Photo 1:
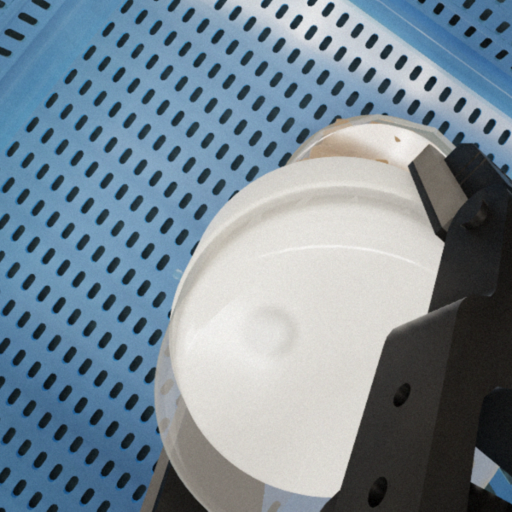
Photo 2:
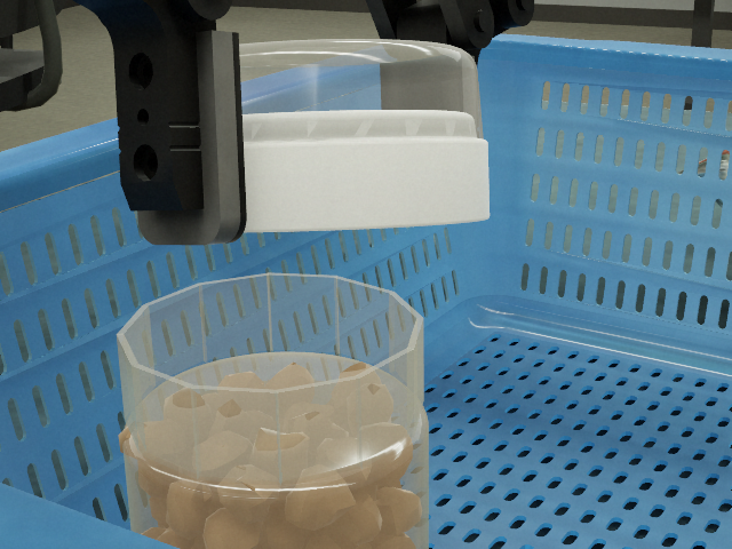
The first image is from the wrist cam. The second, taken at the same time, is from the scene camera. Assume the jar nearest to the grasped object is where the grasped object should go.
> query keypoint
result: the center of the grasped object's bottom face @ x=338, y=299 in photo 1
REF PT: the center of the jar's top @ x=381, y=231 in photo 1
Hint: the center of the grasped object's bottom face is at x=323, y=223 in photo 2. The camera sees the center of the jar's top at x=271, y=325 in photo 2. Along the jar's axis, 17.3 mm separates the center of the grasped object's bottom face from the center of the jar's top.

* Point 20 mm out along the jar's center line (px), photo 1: x=389, y=246
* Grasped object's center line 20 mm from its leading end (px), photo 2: x=320, y=126
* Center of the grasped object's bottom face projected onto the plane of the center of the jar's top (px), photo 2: x=326, y=300
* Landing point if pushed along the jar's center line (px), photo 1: x=337, y=280
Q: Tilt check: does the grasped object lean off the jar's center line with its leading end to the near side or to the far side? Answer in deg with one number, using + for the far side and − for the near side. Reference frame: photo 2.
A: -16
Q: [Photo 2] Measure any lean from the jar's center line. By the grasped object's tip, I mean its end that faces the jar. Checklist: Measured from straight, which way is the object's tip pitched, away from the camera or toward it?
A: The tip is pitched 16° toward the camera.
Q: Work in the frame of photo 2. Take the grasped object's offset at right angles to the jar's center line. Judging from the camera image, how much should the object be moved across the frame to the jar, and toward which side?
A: 11.4 mm toward the left
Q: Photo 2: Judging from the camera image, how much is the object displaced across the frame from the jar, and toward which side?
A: 11.4 mm toward the right
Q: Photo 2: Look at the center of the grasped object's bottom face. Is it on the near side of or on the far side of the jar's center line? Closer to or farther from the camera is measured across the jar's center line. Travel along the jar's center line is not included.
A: Far side
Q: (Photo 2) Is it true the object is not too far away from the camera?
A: No
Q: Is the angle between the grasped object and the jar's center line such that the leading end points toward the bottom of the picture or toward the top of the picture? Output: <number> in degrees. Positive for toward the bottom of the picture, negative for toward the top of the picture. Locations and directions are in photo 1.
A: -16
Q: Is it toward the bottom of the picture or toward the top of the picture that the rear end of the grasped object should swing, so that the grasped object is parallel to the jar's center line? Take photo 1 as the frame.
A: Up
